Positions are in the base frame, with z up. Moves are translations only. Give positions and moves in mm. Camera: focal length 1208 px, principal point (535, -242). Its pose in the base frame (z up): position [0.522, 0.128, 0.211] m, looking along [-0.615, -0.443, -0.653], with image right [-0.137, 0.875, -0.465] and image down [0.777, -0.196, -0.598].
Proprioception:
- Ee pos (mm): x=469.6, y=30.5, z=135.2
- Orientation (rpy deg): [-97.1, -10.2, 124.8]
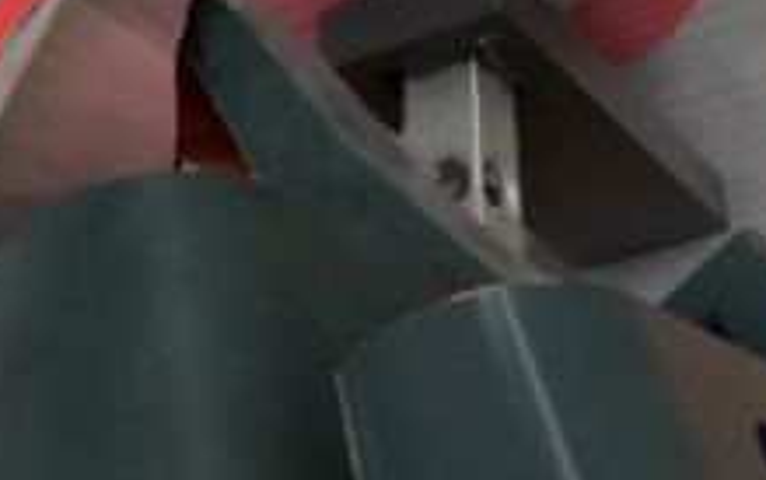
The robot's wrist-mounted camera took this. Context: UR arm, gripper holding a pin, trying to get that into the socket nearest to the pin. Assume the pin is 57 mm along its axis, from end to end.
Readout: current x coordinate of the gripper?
469.6

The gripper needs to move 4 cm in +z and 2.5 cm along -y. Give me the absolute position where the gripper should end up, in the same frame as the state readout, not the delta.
x=469.6, y=5.5, z=175.2

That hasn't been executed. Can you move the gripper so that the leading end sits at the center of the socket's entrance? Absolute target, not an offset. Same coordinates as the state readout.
x=469.3, y=29.8, z=132.5
